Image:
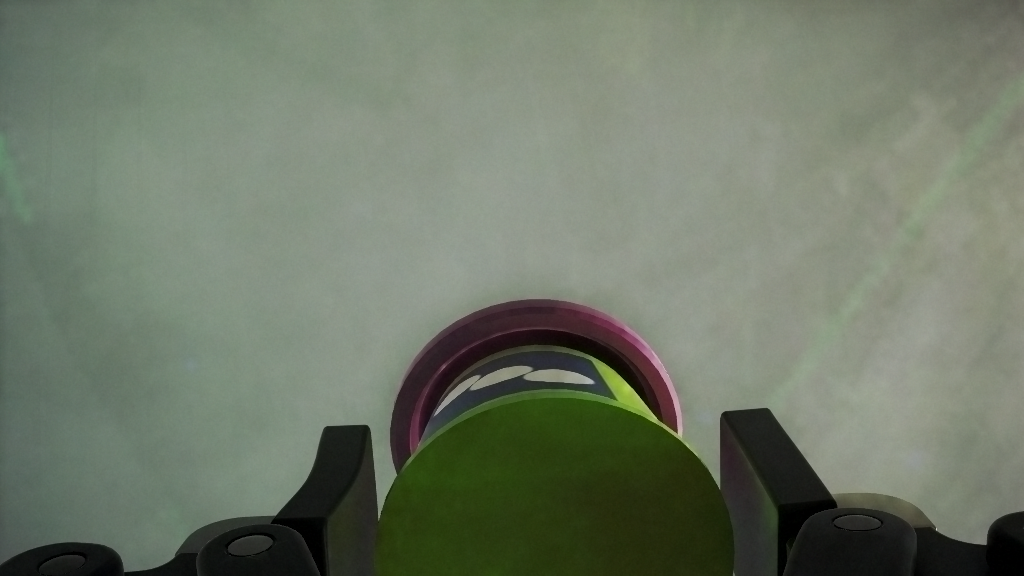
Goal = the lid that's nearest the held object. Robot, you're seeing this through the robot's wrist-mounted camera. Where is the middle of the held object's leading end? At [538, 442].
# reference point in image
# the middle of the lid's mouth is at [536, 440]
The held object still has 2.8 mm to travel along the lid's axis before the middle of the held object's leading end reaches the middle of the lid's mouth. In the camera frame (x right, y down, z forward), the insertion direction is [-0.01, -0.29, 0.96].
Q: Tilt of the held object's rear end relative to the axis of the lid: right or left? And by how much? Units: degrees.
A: Left, 1°
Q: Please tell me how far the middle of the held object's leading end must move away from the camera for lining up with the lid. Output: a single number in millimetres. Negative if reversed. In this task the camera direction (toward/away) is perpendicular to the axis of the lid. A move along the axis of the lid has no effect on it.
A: 0.8
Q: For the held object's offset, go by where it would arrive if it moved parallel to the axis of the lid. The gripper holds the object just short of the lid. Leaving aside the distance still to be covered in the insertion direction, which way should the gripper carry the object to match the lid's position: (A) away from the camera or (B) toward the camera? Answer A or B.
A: A
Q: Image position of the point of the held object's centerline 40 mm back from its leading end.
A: [540, 542]
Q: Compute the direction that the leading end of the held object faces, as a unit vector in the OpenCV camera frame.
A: [0.01, -0.21, 0.98]
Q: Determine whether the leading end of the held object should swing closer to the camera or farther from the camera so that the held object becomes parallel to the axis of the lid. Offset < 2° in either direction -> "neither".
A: Closer
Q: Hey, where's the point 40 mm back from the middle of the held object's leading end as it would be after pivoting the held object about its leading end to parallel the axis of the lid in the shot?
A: [548, 563]
